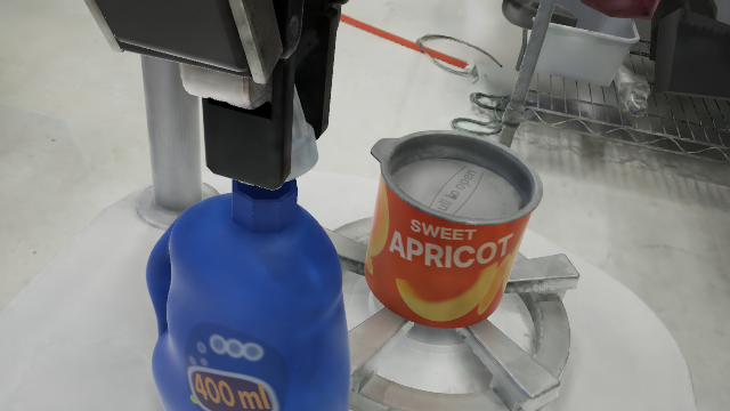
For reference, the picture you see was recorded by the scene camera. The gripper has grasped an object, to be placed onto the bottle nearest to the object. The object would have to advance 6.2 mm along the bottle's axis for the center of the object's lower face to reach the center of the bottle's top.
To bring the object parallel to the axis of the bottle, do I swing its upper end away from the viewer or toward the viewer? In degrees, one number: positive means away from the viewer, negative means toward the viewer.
-8.0
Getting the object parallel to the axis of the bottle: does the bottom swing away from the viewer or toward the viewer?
away
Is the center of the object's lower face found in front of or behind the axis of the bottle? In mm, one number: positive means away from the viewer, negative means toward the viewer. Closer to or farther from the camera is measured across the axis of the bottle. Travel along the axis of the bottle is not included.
0
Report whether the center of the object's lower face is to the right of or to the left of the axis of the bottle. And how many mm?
3 mm right
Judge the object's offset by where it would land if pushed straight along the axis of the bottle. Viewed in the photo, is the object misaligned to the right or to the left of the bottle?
Right
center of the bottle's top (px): (265, 182)
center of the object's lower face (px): (276, 165)
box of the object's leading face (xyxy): [232, 145, 319, 186]
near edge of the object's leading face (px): (273, 185)
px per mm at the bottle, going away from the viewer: 2.0
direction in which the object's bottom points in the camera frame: [0.15, 0.85, 0.50]
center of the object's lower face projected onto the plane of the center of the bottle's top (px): (275, 182)
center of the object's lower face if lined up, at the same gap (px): (265, 164)
